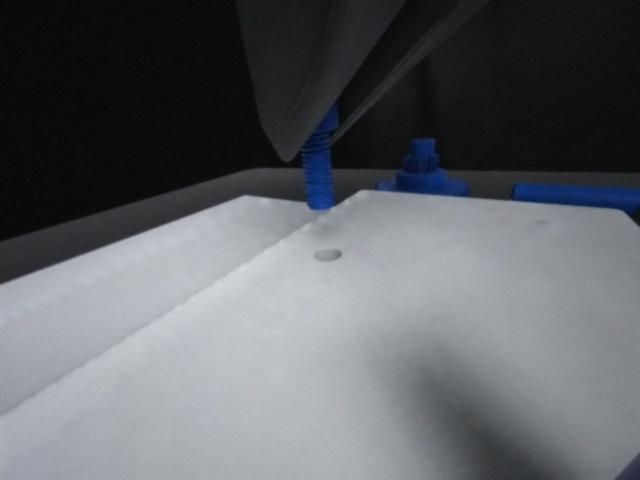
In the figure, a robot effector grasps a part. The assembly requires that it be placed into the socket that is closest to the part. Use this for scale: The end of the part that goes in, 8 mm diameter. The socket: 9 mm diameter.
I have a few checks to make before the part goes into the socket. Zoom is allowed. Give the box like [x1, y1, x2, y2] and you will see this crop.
[220, 90, 440, 310]
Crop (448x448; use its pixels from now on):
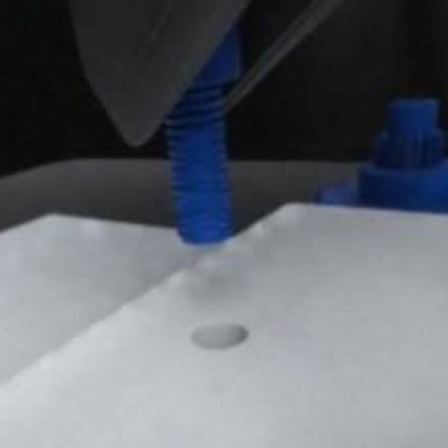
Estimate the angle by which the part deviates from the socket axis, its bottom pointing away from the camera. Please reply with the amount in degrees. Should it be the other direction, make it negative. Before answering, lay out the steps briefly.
If it were straight, the part would be seen about 72° from end-on
It's seen about 71° from end-on
Its top leans 72 - 71 = 1° toward the camera, so its bottom points away from the camera
Answer: 1
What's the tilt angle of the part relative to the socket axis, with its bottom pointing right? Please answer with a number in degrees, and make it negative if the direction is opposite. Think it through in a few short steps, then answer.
Bottom at (205, 235)
20 mm back along its center line: (191, 85)
If it were straight, that would be at (191, 85)
The difference has a component of 0.7 px left
At about 7.89 px/mm, that's 0.7 / 7.89 = 0.1 mm
Its top leans asin(0.1 / 20) = 0° that way
Answer: 0
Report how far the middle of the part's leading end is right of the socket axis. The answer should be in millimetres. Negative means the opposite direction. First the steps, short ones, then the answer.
Bottom at (205, 235), socket at (219, 334)
Gap along the axis ≈ 17.5 mm
Pushed straight in, it lands at (215, 340)
Its miss has a component of 4.4 px left
Scale that way ≈ 6.21 px/mm
Offset = 4.4 / 6.21 = 0.7 mm
Answer: -0.7
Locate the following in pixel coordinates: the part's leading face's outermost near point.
(206, 245)
